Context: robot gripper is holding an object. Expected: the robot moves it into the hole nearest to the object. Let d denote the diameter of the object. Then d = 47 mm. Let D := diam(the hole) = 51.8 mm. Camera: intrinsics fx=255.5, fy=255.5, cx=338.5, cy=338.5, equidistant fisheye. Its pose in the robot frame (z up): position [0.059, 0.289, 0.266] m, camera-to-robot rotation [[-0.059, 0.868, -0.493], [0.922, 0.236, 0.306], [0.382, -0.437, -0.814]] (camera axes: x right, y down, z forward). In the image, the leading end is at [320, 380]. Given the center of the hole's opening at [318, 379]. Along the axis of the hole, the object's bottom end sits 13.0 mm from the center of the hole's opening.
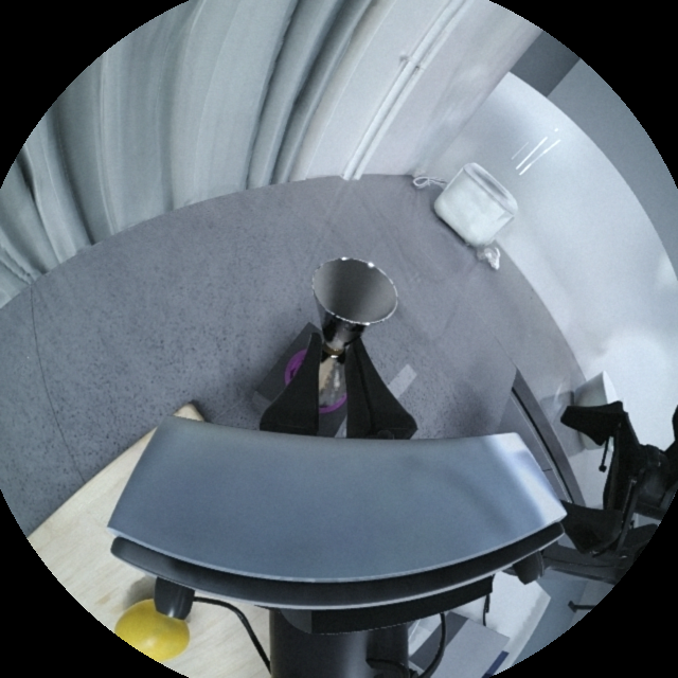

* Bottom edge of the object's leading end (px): [320, 407]
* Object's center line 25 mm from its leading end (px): [325, 367]
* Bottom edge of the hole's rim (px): [317, 407]
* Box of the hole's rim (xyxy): [290, 352, 345, 407]
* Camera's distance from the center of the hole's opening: 22.8 cm
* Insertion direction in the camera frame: [-0.38, 0.44, 0.81]
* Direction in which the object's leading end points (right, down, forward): [-0.20, 0.52, 0.83]
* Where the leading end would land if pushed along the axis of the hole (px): [316, 384]
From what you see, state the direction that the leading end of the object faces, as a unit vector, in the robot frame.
[0.05, 0.19, -0.98]
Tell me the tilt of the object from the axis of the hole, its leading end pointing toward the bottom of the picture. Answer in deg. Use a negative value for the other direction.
3
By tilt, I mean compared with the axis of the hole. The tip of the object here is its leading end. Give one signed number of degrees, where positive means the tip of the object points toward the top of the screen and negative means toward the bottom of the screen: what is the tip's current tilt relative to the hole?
-3
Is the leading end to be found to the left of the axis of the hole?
Yes
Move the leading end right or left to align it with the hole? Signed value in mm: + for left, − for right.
-2.2
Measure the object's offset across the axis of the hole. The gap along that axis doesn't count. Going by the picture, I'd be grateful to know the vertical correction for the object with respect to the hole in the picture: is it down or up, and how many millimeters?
Up, 5.4 mm
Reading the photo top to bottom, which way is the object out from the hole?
Toward the bottom
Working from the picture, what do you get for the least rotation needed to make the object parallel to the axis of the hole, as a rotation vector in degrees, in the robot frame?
[-11, 3, 0]
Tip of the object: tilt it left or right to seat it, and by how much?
Left by 11°
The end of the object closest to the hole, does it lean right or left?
It leans right.
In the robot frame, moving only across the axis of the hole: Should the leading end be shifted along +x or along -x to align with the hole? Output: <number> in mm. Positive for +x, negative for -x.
-5.5
